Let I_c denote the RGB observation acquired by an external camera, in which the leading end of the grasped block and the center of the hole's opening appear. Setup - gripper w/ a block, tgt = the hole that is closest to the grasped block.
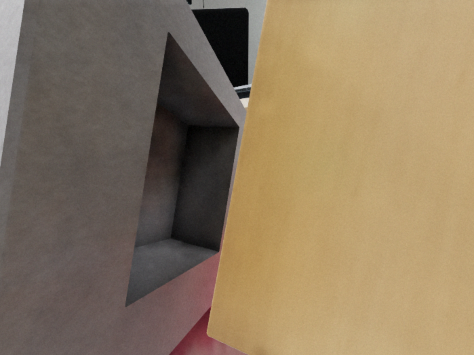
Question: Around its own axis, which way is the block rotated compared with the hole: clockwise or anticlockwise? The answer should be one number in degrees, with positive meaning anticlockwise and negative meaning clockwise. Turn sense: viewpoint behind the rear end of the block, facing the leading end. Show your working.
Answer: Across its leading end, its midline runs from (244, 279) to (281, 81)
Matched to the hole, that would run from (245, 279) to (281, 81)
So it's rolled about 0°
So: 0

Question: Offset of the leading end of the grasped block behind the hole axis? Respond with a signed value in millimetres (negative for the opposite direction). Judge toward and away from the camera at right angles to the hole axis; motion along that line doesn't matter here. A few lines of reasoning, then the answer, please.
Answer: Leading end at (263, 181), hole at (203, 183)
Gap along the axis ≈ 20.8 mm
Pushed straight in, it lands at (200, 173)
Its miss has a component of 4.3 px toward the viewer
Scale that way ≈ 1.28 px/mm
Offset = 4.3 / 1.28 = 3.4 mm
So: -3.4

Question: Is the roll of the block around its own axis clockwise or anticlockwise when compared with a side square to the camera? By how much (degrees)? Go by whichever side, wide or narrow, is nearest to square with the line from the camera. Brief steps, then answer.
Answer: Across its leading end, its midline runs from (244, 279) to (281, 81)
Square to the camera, that would run from (246, 276) to (280, 77)
So it's rolled about 5° clockwise
So: Clockwise, 5°

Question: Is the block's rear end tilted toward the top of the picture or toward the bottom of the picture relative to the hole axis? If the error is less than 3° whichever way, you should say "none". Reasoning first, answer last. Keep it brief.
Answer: Leading end at (263, 181)
30 mm back along its center line: (386, 200)
If it were straight, that would be at (387, 197)
The difference has a component of 2.4 px toward the bottom of the picture
At about 4.15 px/mm, that's 2.4 / 4.15 = 0.6 mm
Its rear end leans asin(0.6 / 30) = 1° that way, so its leading end points toward the top of the picture
So: none

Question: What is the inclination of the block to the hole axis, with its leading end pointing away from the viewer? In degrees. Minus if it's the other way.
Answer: 0
